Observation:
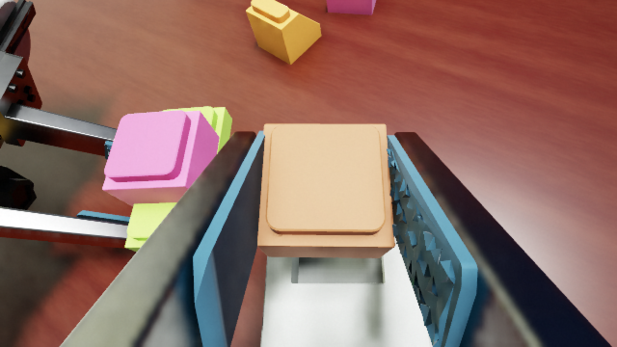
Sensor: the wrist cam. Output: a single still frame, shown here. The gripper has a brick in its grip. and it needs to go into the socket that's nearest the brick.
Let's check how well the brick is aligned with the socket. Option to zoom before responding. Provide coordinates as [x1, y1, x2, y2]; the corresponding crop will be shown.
[240, 120, 450, 330]
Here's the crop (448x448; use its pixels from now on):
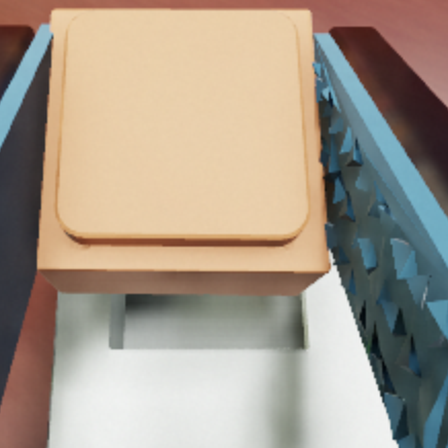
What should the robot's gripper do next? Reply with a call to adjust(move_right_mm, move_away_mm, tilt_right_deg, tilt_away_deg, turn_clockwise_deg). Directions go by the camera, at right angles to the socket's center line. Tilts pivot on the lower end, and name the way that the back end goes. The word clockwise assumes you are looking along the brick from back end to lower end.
adjust(0.7, -0.4, -6, 7, 0)
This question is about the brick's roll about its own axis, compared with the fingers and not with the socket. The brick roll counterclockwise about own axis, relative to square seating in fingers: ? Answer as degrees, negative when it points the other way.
0
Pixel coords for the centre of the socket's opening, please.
[205, 251]
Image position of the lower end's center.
[178, 177]
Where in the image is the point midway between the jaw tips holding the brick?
[179, 98]
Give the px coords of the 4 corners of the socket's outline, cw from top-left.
[116, 167], [295, 159], [309, 349], [108, 350]
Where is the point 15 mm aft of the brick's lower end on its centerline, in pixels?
[180, 142]
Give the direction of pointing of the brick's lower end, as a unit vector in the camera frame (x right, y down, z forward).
[0.03, 0.36, 0.93]
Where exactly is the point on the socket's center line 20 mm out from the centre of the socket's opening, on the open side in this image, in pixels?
[195, 217]
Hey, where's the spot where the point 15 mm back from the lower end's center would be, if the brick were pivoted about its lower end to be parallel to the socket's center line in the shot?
[163, 132]
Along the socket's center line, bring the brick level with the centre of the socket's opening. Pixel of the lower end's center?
[201, 250]
